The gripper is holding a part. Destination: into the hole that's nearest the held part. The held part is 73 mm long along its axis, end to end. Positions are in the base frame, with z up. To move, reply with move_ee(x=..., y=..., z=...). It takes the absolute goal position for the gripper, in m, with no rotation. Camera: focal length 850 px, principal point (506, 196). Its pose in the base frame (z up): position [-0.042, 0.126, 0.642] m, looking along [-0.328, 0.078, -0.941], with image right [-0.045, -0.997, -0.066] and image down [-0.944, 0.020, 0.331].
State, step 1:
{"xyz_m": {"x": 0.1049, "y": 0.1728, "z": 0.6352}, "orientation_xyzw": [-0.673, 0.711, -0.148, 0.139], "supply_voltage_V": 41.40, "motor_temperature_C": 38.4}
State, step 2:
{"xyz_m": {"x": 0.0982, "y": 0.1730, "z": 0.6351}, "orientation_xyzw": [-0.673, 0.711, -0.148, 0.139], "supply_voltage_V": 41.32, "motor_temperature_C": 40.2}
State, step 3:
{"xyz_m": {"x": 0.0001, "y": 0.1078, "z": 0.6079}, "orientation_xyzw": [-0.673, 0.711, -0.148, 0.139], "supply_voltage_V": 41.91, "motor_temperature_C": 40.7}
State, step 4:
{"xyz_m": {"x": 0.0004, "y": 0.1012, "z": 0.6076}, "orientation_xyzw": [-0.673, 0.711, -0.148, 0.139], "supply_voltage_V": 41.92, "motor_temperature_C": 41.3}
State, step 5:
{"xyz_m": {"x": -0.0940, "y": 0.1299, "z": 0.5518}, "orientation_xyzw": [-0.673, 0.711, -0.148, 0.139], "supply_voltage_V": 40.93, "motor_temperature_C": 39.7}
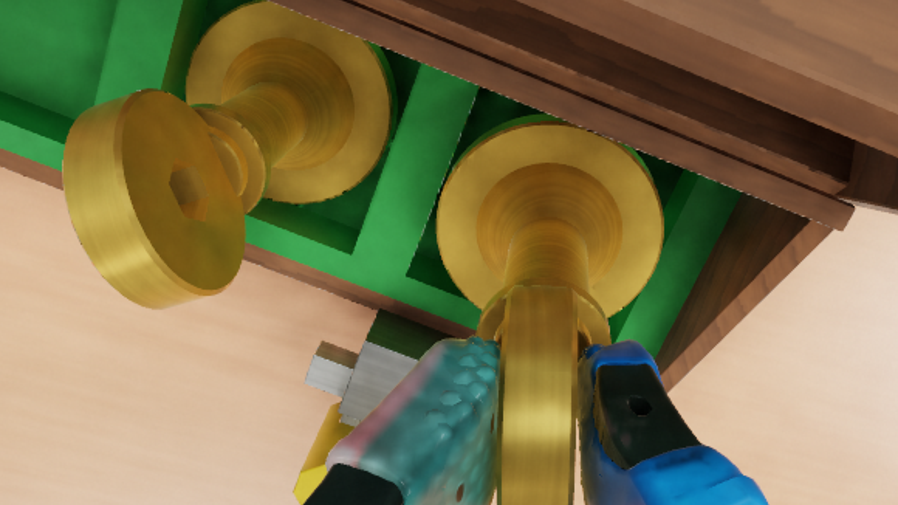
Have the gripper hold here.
move_ee(x=-0.0940, y=0.1299, z=0.5518)
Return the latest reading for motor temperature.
39.7 C
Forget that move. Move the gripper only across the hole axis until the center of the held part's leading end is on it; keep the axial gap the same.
move_ee(x=-0.0958, y=0.1299, z=0.5518)
